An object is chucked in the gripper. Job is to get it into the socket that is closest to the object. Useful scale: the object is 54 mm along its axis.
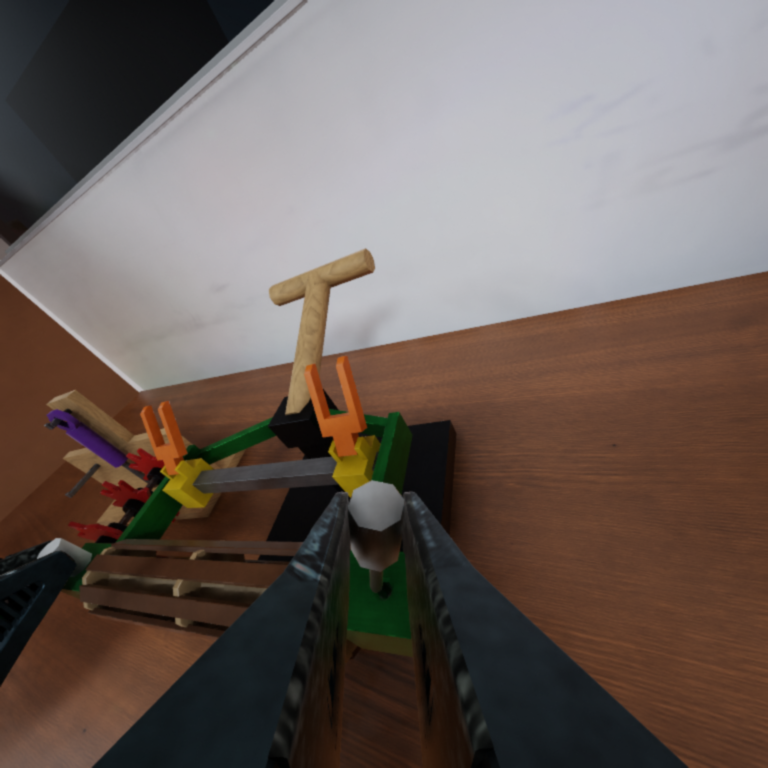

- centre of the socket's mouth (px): (383,589)
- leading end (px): (376,590)
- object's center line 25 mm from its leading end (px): (376,557)
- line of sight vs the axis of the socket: 31.9°
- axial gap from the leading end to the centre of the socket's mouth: 6.6 mm
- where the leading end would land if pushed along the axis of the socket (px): (384,597)
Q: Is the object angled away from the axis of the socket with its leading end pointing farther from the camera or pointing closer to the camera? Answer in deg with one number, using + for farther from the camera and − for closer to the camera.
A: 19.3
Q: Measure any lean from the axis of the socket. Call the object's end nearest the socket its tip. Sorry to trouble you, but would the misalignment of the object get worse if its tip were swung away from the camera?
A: Yes
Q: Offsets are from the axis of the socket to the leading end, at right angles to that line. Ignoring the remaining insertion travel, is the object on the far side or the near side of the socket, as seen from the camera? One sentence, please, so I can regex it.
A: It is on the near side.
